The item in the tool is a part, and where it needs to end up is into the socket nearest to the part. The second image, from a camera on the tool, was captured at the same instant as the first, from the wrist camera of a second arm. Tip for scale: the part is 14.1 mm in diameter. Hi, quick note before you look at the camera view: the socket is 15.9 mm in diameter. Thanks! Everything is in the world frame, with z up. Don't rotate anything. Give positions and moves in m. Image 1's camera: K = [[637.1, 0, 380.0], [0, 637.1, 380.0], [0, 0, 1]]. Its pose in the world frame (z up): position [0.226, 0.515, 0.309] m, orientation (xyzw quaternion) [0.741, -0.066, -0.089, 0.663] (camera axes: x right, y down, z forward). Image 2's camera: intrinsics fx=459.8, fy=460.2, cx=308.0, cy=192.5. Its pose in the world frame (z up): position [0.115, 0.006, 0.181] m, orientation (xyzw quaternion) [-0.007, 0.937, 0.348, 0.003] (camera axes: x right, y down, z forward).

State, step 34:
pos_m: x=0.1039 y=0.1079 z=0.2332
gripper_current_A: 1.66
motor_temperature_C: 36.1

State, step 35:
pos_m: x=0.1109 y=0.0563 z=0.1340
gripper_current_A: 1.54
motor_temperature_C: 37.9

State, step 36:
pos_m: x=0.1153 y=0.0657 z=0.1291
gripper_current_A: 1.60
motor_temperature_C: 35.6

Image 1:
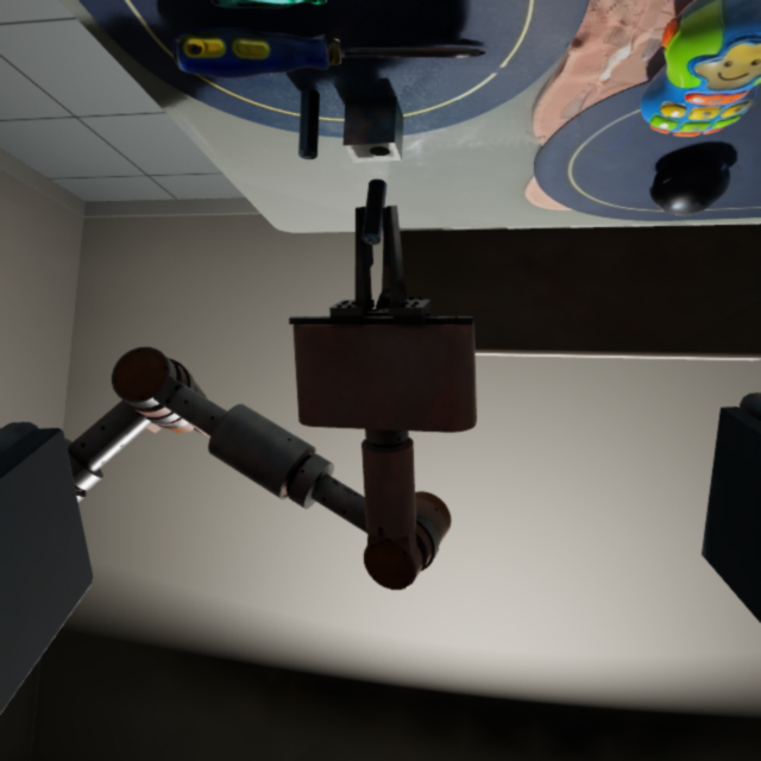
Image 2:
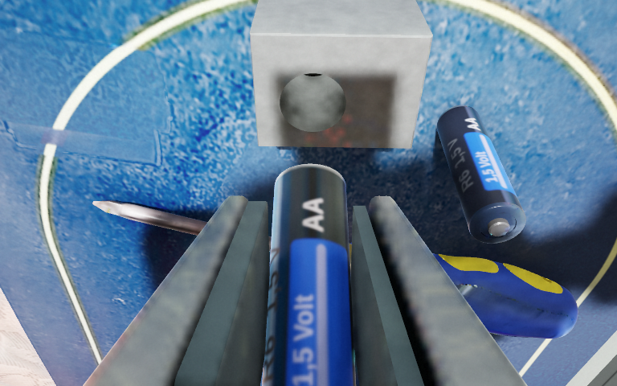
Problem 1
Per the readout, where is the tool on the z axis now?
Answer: 0.1291 m
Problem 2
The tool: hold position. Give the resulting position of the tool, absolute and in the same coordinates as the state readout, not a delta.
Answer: x=0.1153 y=0.0657 z=0.1291
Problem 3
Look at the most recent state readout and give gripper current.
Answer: 1.60 A
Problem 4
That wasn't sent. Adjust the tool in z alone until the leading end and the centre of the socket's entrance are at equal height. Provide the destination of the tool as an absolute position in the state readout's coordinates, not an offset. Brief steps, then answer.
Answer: Now at x=0.1153 y=0.0657 z=0.1291
Move by x=0.0000 y=0.0000 z=-0.0272
x: 0.1153 + 0.0000 = 0.1153
y: 0.0657 + 0.0000 = 0.0657
z: 0.1291 - 0.0272 = 0.1019
Answer: x=0.1153 y=0.0657 z=0.1019
